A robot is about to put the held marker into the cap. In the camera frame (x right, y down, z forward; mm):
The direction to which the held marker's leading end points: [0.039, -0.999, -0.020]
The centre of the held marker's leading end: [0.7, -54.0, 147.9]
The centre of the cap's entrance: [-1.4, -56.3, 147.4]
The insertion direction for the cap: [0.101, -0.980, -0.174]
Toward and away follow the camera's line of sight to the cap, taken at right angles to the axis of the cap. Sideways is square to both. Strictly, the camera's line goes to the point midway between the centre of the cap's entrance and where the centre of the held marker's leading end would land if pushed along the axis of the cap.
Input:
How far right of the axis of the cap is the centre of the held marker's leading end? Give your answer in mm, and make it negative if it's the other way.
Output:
2

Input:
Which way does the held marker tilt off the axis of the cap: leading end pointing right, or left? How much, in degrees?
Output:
3.3° left

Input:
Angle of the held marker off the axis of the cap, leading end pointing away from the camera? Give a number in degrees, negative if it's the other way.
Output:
9.0
